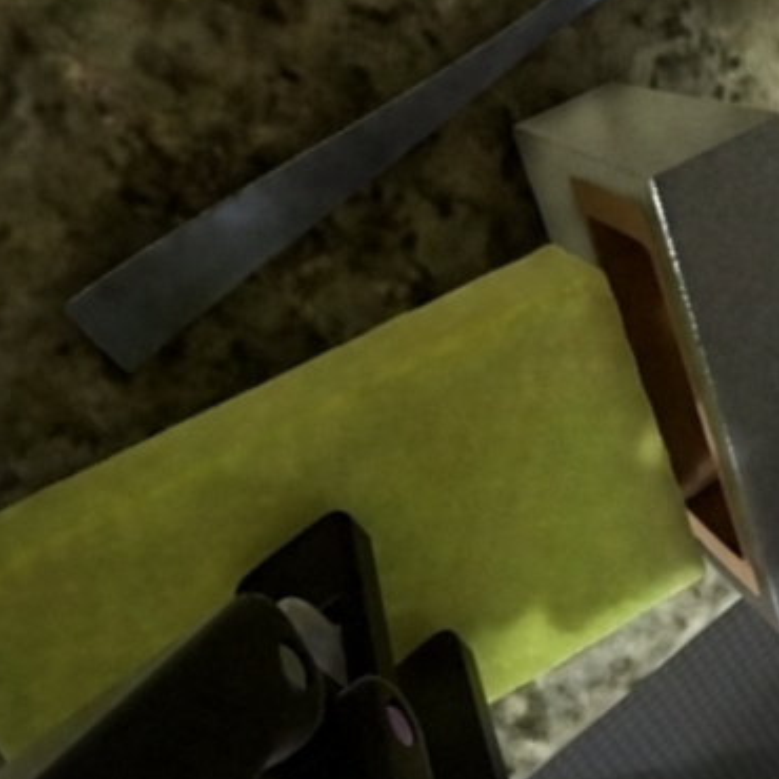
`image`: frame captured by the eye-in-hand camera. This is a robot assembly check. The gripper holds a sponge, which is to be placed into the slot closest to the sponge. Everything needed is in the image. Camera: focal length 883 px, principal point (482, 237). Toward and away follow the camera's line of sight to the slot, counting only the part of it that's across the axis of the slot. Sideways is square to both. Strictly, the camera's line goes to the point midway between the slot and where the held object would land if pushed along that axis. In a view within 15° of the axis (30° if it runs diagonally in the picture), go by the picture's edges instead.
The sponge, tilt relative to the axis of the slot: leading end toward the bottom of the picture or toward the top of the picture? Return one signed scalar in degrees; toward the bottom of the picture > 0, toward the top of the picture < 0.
0

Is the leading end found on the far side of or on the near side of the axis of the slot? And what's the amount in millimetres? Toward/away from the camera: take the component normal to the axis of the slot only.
far side, 3.9 mm

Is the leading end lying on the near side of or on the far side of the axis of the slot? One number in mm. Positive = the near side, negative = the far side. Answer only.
-3.9

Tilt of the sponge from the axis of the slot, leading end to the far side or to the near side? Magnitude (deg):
0°

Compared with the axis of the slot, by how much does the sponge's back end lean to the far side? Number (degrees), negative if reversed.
0

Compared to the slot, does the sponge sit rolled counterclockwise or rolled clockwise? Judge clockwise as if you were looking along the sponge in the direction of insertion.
counterclockwise
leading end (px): (636, 408)
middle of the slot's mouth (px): (666, 392)
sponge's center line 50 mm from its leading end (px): (397, 539)
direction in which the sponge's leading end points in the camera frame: [0.88, -0.42, 0.21]
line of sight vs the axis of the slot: 72°

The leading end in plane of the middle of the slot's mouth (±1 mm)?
no
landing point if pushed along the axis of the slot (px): (661, 395)
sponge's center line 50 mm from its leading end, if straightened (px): (398, 540)
